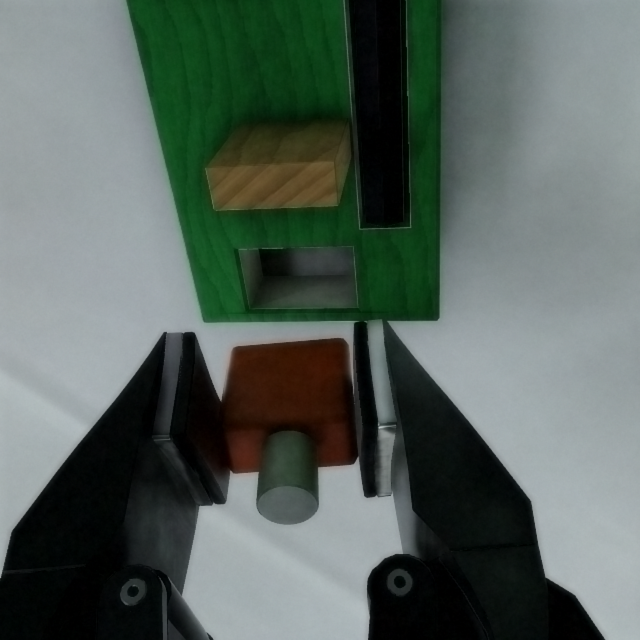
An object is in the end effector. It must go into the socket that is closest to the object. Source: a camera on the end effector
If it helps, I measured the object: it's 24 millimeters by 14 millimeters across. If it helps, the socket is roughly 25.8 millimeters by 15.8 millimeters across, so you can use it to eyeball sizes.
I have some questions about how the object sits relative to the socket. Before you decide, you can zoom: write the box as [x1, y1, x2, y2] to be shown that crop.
[140, 240, 510, 610]
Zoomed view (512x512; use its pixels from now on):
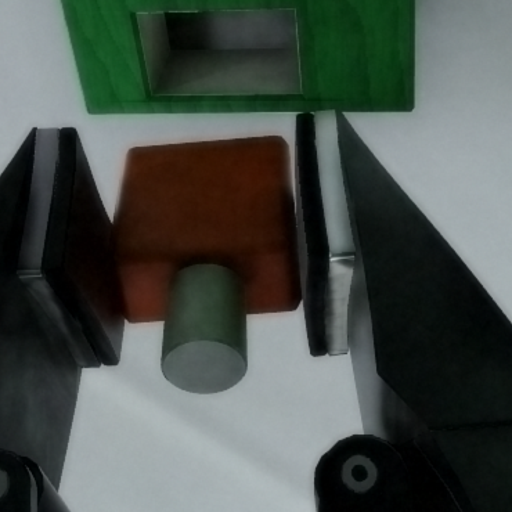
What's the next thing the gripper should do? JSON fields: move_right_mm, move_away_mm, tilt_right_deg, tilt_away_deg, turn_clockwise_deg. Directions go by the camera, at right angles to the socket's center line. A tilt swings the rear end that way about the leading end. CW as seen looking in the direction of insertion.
{"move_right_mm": -3.5, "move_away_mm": -6.4, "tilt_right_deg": -8, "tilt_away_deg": 1, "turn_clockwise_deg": 0}
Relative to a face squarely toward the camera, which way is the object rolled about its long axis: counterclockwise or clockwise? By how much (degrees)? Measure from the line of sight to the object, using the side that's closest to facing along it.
counterclockwise, 8°
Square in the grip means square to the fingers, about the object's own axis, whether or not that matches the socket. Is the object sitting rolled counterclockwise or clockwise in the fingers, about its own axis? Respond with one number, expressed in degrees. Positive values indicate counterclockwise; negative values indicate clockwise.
1
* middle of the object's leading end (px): (210, 170)
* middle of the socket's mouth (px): (219, 56)
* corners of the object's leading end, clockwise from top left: (125, 142), (284, 128), (290, 197), (140, 209)
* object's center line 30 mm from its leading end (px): (205, 327)
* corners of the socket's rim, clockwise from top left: (132, 13), (296, 9), (303, 98), (149, 99)
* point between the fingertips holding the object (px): (202, 185)
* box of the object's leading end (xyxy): [125, 128, 290, 209]
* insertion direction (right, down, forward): [0.13, -0.56, 0.82]
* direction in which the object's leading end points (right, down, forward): [-0.02, -0.57, 0.82]
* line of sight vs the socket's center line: 32°
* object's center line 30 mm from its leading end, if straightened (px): (168, 323)
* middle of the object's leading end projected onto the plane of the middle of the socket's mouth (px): (231, 93)
